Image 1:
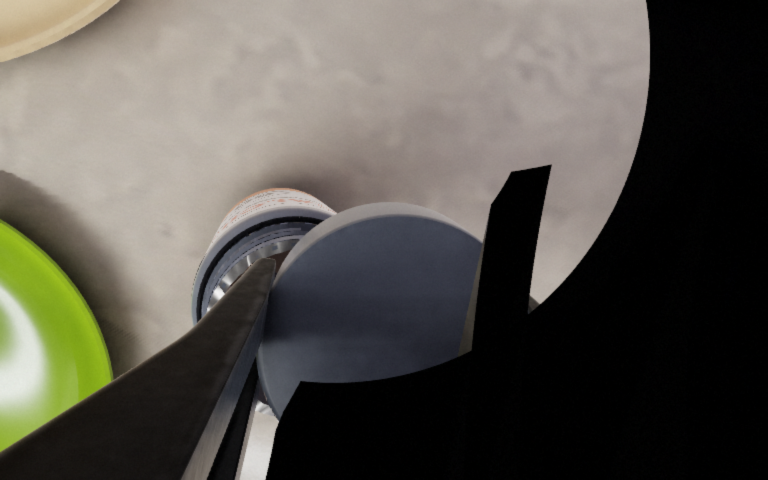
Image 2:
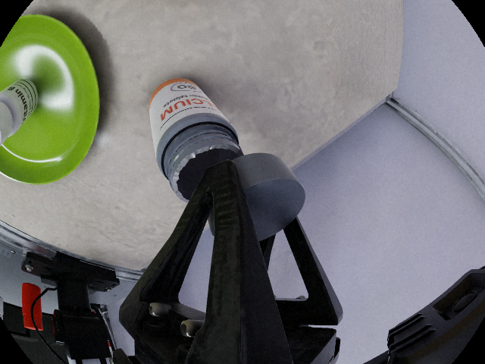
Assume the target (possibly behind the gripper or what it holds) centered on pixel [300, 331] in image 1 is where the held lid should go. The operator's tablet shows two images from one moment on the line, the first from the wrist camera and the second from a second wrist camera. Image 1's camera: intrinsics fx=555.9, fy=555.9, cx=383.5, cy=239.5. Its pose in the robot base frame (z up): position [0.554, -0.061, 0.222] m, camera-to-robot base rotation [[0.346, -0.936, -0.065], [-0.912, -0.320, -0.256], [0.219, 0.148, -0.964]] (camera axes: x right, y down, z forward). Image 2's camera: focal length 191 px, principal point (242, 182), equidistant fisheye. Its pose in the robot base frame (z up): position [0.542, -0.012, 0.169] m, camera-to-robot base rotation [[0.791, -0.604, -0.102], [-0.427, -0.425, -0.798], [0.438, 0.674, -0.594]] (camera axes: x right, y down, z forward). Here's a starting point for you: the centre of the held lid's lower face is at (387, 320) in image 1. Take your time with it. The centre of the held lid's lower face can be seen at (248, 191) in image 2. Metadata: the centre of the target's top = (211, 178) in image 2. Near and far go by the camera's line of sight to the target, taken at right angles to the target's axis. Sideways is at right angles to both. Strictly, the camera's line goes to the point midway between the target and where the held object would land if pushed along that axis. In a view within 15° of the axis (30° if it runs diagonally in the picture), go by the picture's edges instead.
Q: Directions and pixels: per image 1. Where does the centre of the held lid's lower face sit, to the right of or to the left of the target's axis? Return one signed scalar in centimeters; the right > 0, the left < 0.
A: 1.7

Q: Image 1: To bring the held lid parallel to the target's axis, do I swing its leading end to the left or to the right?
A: left

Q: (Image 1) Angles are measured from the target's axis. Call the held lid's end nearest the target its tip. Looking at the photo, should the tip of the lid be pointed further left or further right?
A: It should be pointed further left.

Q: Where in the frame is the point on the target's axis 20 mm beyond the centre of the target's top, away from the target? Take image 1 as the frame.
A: (308, 364)

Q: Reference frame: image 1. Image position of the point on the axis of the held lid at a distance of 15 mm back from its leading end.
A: (395, 347)

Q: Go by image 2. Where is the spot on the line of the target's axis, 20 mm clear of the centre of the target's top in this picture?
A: (226, 208)

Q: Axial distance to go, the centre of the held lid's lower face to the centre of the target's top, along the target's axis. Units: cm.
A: 1.0 cm

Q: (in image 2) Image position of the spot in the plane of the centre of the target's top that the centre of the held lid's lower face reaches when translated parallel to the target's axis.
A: (239, 178)

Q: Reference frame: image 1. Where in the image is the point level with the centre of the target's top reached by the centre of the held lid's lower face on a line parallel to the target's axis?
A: (377, 307)
